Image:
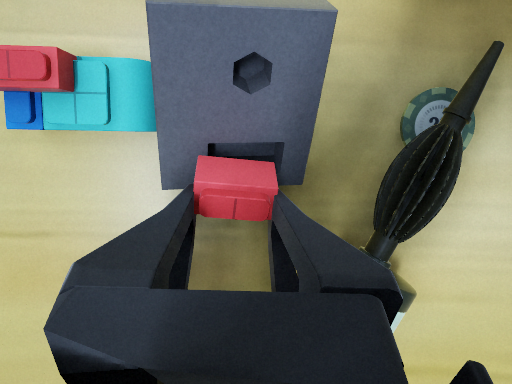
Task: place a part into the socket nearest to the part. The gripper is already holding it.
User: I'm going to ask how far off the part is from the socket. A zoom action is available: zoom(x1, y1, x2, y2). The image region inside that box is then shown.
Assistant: zoom(160, 60, 370, 270)
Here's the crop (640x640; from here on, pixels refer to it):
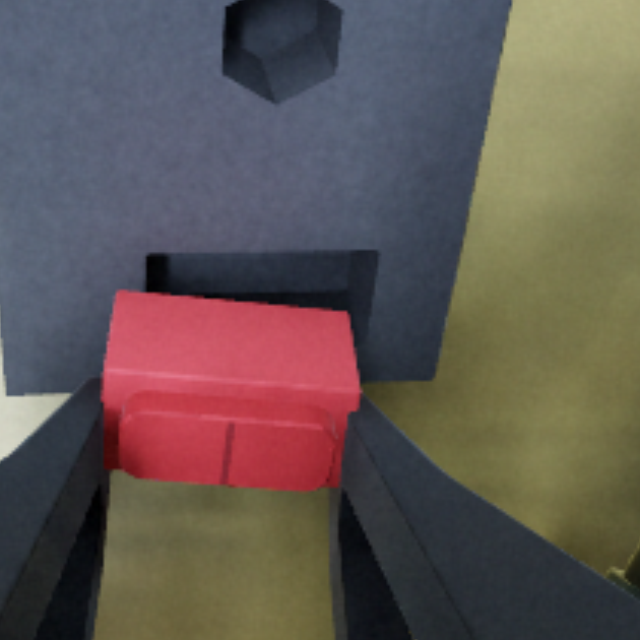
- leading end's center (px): (228, 349)
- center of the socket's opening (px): (260, 301)
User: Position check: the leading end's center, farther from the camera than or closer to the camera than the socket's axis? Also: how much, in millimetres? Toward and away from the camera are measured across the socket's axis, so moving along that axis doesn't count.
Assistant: farther, 3 mm
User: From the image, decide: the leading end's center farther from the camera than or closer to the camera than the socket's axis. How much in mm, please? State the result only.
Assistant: farther, 3 mm
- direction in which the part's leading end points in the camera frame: [-0.04, -0.57, 0.82]
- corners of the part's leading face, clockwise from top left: (116, 289), (349, 311), (332, 404), (110, 385)
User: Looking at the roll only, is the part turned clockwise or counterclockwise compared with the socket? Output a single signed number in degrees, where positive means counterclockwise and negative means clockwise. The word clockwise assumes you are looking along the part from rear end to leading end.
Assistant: -3
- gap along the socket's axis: 6 mm
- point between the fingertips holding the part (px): (223, 420)
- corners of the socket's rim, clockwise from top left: (145, 253), (380, 249), (365, 345), (144, 352)
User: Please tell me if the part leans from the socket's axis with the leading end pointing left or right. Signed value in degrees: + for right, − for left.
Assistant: 6
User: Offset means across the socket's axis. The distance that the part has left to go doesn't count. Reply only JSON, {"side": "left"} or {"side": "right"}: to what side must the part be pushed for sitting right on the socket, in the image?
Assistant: {"side": "right"}
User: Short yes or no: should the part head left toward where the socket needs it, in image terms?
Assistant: No
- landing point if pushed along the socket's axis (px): (223, 325)
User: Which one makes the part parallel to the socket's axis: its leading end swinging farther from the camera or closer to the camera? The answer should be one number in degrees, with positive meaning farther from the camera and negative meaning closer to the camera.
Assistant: -6
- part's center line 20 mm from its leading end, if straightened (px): (247, 444)
